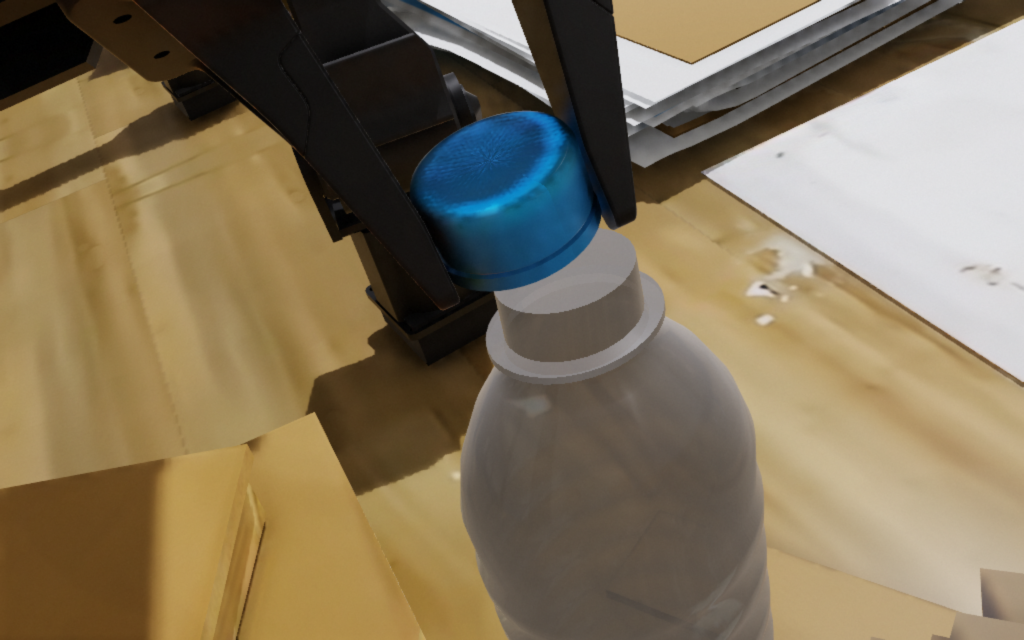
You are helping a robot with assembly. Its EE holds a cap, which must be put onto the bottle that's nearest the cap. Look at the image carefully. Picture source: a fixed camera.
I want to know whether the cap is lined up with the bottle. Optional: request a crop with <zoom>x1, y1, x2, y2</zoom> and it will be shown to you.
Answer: <zoom>330, 10, 720, 400</zoom>
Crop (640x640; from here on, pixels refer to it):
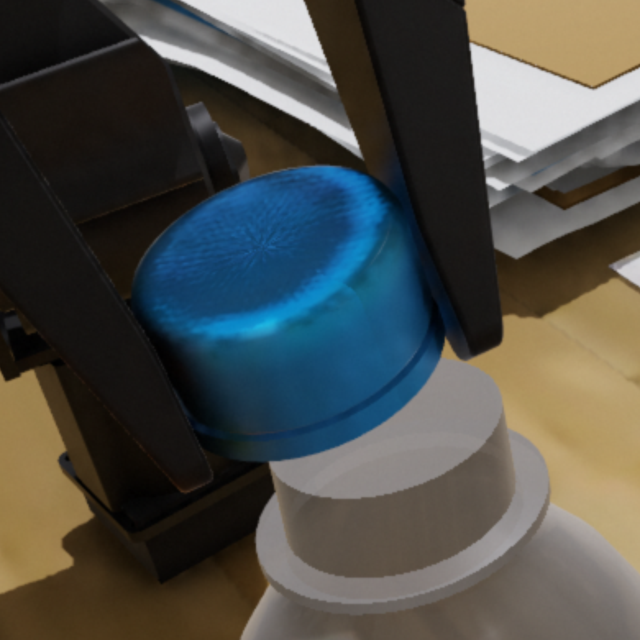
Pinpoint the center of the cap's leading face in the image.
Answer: x=307, y=362
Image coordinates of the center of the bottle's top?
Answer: x=383, y=424
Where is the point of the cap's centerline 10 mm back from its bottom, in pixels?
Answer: x=278, y=293
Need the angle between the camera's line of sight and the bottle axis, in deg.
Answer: 57
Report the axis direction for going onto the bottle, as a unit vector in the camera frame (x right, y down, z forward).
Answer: [0.26, 0.78, 0.57]
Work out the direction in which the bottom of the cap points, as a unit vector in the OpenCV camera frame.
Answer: [0.31, 0.69, 0.65]
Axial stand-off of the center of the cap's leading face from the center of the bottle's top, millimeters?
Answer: 4.1 mm
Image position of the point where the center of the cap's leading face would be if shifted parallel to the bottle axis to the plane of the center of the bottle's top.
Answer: x=316, y=392
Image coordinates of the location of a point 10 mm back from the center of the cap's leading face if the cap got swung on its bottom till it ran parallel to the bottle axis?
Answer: x=284, y=285
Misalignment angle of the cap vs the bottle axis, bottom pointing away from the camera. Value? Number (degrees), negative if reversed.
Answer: 6
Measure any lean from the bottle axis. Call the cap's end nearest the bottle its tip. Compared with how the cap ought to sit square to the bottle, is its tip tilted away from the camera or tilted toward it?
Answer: Away from the camera
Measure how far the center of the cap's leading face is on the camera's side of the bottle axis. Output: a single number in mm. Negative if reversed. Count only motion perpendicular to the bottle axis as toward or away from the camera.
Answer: -10.3
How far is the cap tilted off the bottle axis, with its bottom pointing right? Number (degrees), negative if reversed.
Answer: 4
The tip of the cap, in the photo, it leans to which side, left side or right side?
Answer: right
